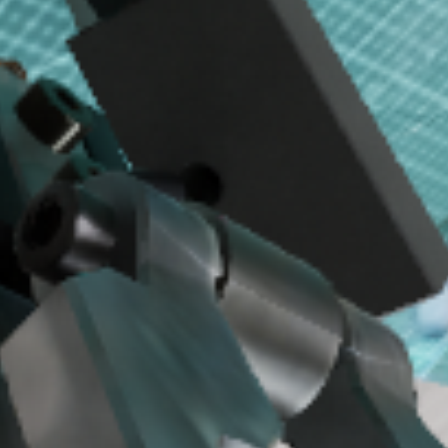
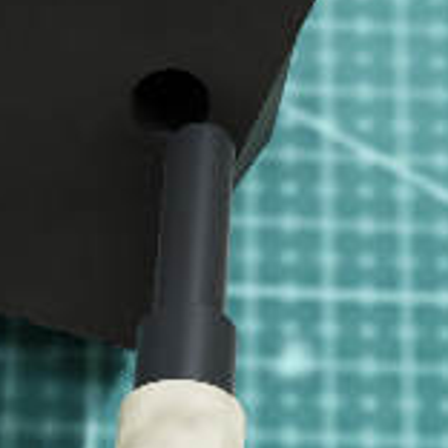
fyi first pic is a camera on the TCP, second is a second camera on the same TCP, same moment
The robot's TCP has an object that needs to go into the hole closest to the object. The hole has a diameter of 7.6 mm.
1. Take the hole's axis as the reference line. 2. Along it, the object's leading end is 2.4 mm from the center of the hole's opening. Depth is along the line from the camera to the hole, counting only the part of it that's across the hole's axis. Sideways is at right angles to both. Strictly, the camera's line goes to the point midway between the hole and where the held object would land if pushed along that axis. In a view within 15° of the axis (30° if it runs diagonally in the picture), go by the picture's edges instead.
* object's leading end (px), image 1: (169, 191)
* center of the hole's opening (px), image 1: (198, 187)
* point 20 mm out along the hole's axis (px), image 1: (156, 213)
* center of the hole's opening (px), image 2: (170, 103)
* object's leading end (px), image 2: (200, 141)
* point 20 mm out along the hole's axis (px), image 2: (173, 231)
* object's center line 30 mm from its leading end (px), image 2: (183, 398)
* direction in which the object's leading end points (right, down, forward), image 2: [0.05, -0.83, 0.56]
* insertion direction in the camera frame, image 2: [-0.02, -0.69, 0.73]
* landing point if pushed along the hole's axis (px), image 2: (200, 126)
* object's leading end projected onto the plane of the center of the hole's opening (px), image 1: (174, 188)
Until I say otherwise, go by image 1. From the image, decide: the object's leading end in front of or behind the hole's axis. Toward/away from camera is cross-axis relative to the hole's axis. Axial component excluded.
behind
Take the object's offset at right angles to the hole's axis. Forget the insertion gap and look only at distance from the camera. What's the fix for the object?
Move it toward the camera.
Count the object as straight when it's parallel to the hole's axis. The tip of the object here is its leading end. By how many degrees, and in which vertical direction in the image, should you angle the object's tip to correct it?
13° up
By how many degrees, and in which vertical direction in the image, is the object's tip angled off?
13° down
